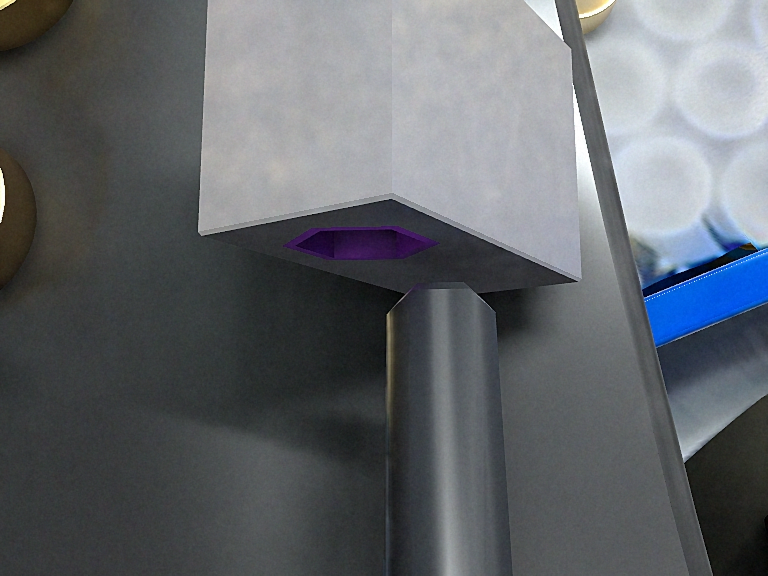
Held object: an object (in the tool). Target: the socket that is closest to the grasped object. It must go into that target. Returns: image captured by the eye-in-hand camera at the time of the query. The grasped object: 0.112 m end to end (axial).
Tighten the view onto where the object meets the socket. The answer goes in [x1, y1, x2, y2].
[210, 136, 650, 576]
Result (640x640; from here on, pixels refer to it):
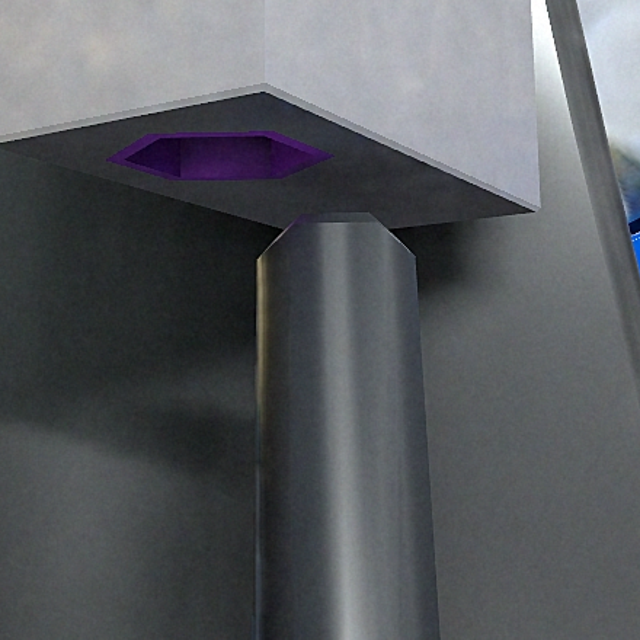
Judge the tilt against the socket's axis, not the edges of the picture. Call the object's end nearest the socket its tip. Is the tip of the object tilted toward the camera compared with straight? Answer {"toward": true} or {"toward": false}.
{"toward": false}
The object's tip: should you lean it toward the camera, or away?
toward
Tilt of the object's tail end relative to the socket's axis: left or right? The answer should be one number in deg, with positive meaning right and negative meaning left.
0
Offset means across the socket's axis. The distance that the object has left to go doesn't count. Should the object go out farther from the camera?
No
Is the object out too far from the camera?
Yes
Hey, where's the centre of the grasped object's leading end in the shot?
(335, 242)
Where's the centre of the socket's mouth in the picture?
(219, 158)
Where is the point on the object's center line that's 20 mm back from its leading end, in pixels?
(339, 414)
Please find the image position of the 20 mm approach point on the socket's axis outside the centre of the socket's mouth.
(218, 350)
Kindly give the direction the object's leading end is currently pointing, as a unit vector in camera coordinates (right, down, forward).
[0.01, -0.85, 0.53]
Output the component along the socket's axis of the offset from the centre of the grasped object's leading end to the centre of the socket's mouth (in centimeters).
0.8
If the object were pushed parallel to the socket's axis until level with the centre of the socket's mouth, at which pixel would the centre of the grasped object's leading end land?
(334, 172)
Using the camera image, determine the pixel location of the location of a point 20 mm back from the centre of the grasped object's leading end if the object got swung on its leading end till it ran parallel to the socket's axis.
(337, 429)
